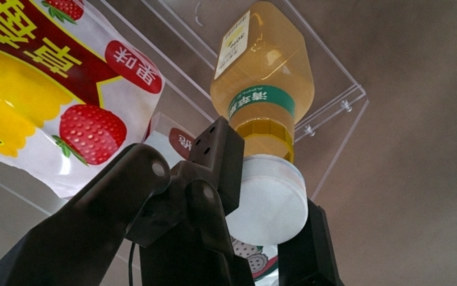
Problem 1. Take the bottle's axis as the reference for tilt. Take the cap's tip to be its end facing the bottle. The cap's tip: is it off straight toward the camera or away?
Away, by 5.7°.
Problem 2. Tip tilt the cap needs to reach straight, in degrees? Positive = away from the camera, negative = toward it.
-5.7°
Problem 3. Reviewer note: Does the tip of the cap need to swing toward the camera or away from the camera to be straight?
The tip needs to swing 5.7° toward the camera.
